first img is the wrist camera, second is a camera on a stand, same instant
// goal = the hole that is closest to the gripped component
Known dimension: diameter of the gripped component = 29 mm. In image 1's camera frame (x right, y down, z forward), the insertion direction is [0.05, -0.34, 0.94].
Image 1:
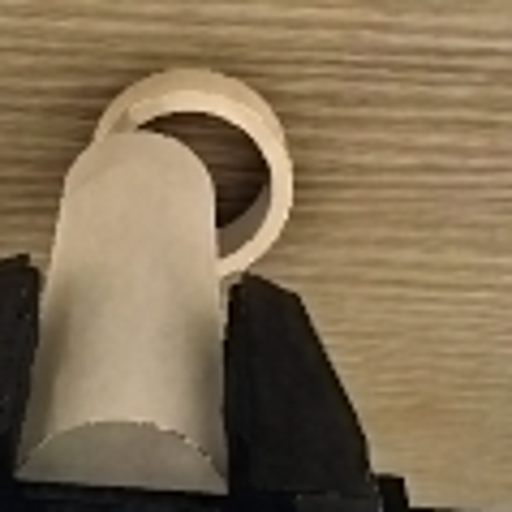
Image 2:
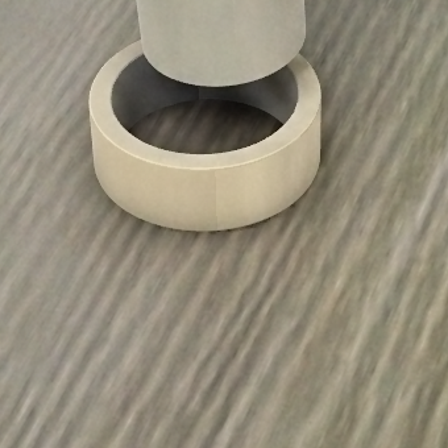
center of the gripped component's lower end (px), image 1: (138, 198)
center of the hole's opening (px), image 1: (188, 189)
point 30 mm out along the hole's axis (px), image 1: (188, 257)
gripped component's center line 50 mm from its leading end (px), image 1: (129, 341)
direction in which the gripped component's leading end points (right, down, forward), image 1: [0.04, -0.38, 0.92]
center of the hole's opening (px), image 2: (204, 93)
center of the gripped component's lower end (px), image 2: (223, 37)
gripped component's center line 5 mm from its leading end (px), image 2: (221, 13)
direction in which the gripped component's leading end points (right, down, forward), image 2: [0.11, 0.72, 0.68]
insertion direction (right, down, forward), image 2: [0.06, 0.72, 0.69]
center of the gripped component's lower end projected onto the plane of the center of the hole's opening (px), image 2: (224, 61)
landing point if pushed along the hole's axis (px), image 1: (139, 187)
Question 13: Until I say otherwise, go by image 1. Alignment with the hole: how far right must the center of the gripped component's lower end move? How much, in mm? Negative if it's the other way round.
9.7
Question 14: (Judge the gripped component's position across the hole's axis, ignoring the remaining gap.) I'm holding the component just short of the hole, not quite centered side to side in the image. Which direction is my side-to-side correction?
Rightward.
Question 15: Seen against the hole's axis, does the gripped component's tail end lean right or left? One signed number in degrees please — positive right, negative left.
1
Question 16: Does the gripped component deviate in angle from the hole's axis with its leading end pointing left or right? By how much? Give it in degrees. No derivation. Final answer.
left, 1°
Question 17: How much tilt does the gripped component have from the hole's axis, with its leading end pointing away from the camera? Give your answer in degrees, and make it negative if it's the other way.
-3
